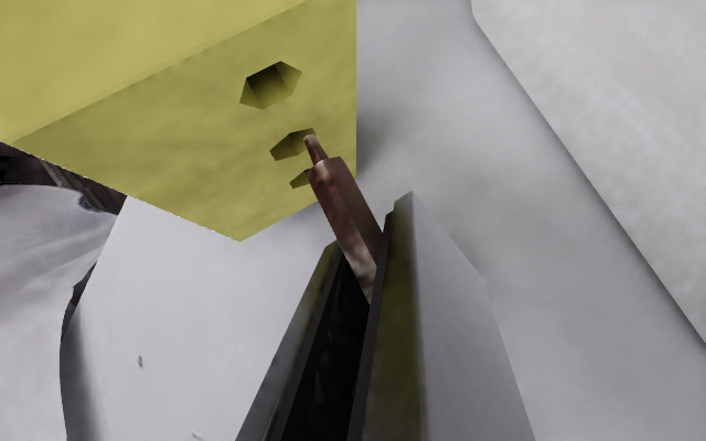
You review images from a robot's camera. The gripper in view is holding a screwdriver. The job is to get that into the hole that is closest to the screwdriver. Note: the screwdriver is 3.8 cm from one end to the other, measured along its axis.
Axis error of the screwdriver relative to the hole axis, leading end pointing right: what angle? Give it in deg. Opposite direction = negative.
2
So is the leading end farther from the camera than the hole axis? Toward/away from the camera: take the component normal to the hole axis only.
No
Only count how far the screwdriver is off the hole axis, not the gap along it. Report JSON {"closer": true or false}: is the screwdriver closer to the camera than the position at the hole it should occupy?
{"closer": true}
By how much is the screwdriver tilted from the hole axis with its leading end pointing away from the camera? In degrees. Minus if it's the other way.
5
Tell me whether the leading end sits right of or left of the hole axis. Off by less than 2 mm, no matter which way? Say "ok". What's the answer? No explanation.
Right
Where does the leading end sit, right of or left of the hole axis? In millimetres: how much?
3.0 mm right
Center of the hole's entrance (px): (294, 144)
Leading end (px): (308, 137)
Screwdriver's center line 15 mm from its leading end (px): (343, 205)
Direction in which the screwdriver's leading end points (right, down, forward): [-0.44, -0.86, 0.25]
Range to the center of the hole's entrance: 7.6 cm
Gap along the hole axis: 1.9 mm
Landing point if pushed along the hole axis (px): (304, 129)
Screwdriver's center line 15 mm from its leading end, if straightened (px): (347, 205)
